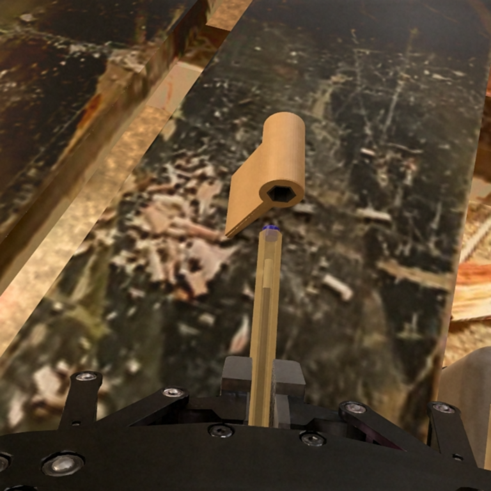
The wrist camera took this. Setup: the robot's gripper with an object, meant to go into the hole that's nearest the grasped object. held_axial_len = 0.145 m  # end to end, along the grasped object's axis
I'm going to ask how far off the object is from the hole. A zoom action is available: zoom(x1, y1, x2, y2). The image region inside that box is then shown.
zoom(180, 160, 350, 330)
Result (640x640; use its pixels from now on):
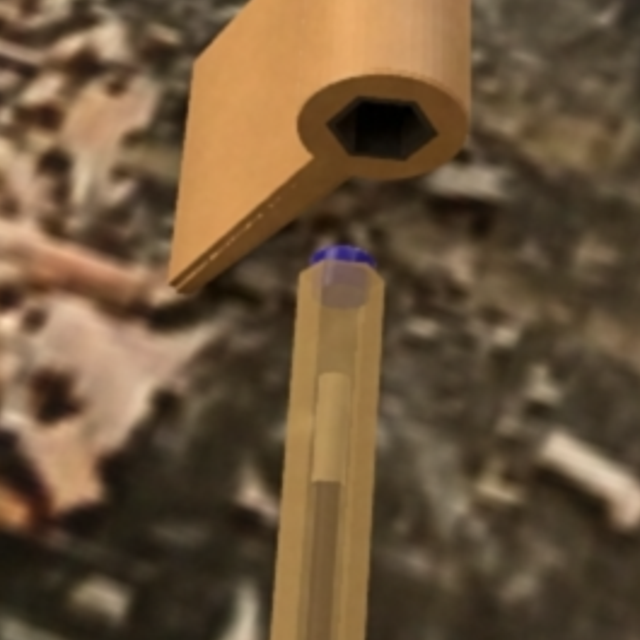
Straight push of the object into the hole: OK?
Not yet. Swing the object's tail end 7° to the near side, pivoting on its leading end. Shift the object 3.1 mm right and 4.4 mm to the far side. Then guide it straight in.
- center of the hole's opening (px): (381,129)
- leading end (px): (343,257)
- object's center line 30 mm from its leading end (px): (321,574)
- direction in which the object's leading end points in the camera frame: [0.09, -0.91, 0.41]
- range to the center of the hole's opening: 16.1 cm
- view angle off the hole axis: 52°
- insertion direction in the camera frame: [0.08, -0.86, 0.51]
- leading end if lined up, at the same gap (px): (375,284)
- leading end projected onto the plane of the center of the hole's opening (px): (351,100)
